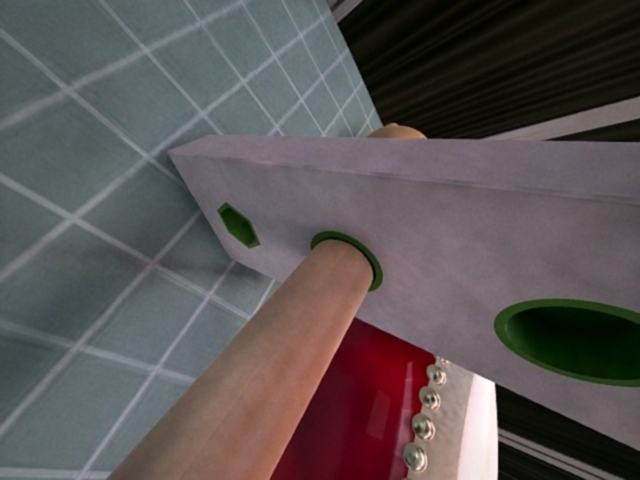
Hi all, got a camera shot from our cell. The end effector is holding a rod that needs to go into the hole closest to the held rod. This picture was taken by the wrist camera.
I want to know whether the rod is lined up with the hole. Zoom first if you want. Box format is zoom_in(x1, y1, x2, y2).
zoom_in(130, 150, 450, 470)
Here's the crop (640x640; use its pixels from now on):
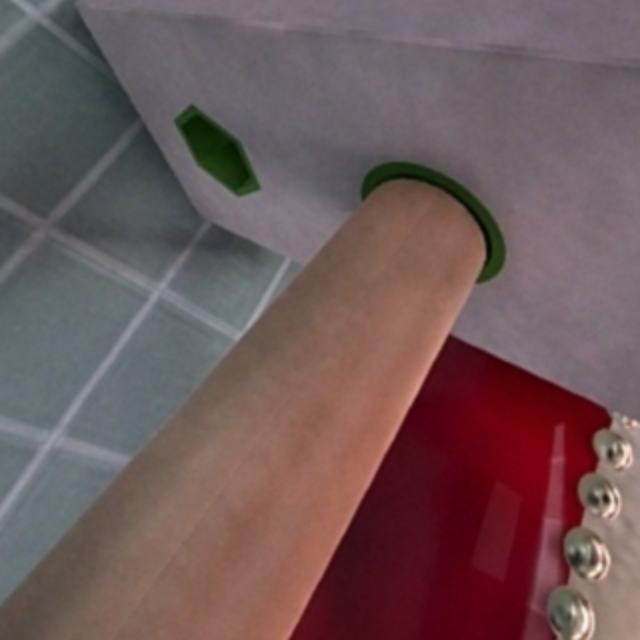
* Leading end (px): (430, 223)
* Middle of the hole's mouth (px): (427, 227)
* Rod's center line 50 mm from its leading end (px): (245, 487)
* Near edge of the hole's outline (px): (453, 191)
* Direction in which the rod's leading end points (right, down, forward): [0.53, -0.60, 0.60]
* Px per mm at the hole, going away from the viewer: 2.8
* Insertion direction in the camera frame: [0.54, -0.61, 0.58]
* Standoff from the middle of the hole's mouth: 1.5 mm
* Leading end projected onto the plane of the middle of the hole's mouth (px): (433, 218)
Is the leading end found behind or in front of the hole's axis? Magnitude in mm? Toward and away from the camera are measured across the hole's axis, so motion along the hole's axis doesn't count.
In front, 3.8 mm
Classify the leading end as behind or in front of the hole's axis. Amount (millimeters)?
In front, 3.8 mm
